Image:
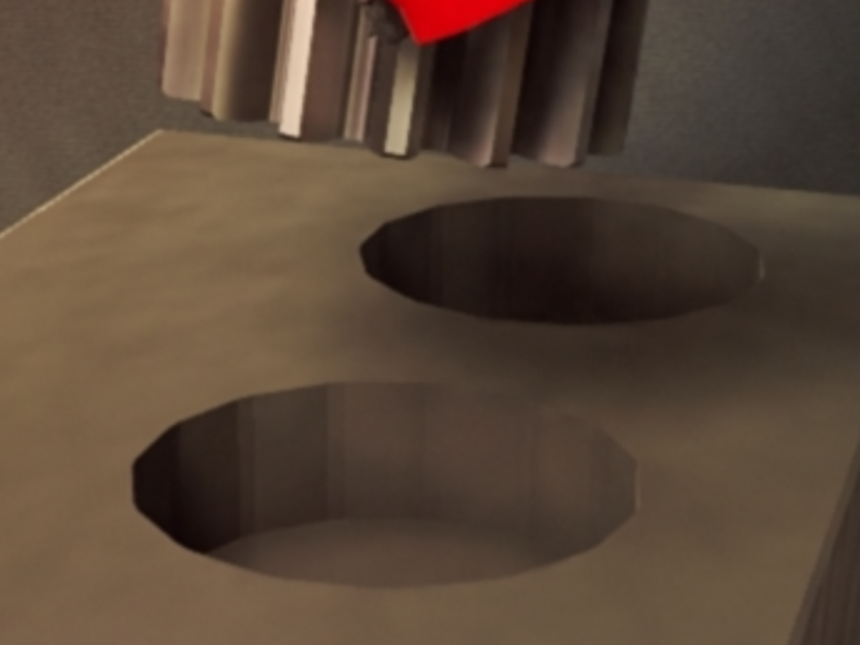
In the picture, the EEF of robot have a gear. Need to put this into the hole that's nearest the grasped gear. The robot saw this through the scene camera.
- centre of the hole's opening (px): (386,474)
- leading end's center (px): (390,111)
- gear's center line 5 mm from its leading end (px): (398,55)
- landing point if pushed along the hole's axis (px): (387,443)
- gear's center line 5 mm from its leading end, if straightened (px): (390,55)
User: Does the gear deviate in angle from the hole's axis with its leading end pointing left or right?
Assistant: left
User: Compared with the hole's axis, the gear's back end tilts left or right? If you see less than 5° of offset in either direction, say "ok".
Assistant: right
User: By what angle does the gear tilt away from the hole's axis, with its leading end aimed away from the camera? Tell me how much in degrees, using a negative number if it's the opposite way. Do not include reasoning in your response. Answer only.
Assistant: -5
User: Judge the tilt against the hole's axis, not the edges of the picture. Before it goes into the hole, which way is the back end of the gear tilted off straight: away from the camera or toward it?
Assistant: The back end is tilted 5° away from the camera.
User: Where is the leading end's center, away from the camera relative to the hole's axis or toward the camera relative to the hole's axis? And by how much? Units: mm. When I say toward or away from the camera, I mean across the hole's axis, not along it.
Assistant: away, 7 mm
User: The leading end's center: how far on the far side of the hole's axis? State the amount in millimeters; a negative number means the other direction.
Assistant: 7
